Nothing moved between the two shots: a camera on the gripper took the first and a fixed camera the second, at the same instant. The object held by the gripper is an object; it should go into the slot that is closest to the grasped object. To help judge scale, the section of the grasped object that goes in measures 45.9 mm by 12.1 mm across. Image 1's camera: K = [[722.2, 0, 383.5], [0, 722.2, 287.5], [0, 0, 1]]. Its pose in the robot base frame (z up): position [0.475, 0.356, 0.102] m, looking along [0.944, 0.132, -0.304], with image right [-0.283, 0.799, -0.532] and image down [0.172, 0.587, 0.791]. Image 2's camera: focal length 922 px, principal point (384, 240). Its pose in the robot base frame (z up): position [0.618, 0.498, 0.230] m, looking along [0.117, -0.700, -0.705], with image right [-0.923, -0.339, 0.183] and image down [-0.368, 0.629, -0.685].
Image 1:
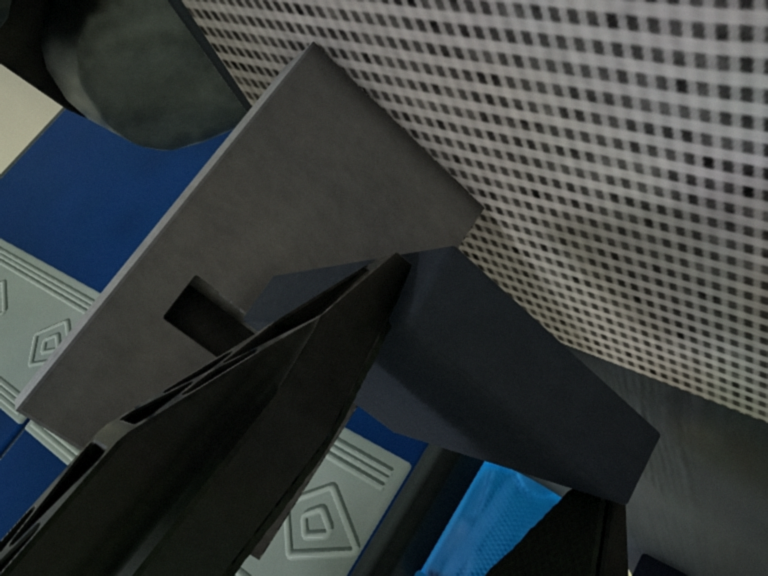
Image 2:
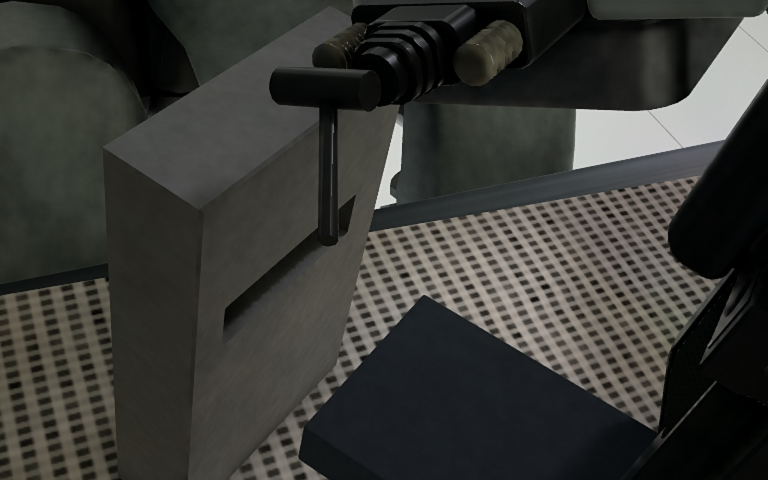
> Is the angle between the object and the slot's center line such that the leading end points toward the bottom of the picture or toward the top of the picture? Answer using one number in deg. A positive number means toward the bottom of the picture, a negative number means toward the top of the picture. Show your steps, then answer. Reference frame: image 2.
Leading end at (363, 371)
30 mm back along its center line: (482, 449)
If it were straight, that would be at (481, 450)
The difference has a component of 1.3 px toward the top of the picture
At about 4.89 px/mm, that's 1.3 / 4.89 = 0.3 mm
Its rear end leans asin(0.3 / 30) = 1° that way, so its leading end points toward the bottom of the picture
So: 1

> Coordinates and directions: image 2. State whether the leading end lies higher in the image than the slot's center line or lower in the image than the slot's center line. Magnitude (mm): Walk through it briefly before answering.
Leading end at (363, 371), slot at (292, 266)
Gap along the axis ≈ 26.9 mm
Pushed straight in, it lands at (265, 305)
Its miss has a component of 47.1 px toward the bottom of the picture
Scale that way ≈ 4.49 px/mm
Offset = 47.1 / 4.49 = 10.5 mm
So: 10.5 mm lower

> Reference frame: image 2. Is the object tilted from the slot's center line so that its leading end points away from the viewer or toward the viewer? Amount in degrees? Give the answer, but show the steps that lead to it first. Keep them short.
If it were straight, the object would be seen about 77° from end-on
It's seen about 77° from end-on
Its rear end leans 77 - 77 = 0°
So: 0°

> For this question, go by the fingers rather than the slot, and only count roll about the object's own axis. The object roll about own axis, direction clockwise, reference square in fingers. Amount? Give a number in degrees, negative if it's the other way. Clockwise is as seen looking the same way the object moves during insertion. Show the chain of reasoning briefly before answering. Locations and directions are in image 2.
Across its leading end, its midline runs from (299, 443) to (418, 309)
Square in the fingers, that would run from (301, 435) to (416, 316)
So it's rolled about 6° anticlockwise
So: -6

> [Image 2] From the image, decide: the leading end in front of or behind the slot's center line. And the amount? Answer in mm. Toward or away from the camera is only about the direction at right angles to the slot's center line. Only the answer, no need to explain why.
0.0 mm
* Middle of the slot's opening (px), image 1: (254, 351)
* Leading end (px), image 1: (336, 356)
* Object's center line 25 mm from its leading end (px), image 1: (386, 364)
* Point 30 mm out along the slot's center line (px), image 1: (297, 358)
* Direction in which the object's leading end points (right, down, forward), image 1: [-0.45, 0.02, 0.89]
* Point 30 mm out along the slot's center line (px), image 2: (402, 338)
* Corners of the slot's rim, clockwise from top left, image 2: (225, 308), (356, 193), (347, 232), (221, 347)
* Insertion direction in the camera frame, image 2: [-0.82, -0.51, 0.28]
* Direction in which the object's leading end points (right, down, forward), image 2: [-0.82, -0.50, 0.28]
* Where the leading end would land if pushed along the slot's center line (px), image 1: (294, 351)

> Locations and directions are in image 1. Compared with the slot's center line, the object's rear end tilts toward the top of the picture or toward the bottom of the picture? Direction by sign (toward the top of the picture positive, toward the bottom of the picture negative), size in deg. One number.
0

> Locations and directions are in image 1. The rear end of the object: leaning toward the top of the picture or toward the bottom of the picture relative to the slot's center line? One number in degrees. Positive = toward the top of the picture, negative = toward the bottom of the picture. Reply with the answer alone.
0
